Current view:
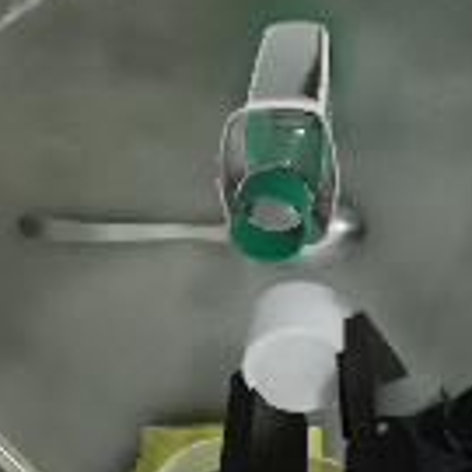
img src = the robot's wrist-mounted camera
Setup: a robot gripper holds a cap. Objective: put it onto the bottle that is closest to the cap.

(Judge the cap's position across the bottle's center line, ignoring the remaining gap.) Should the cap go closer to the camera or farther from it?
Closer
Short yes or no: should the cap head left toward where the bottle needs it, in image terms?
Yes
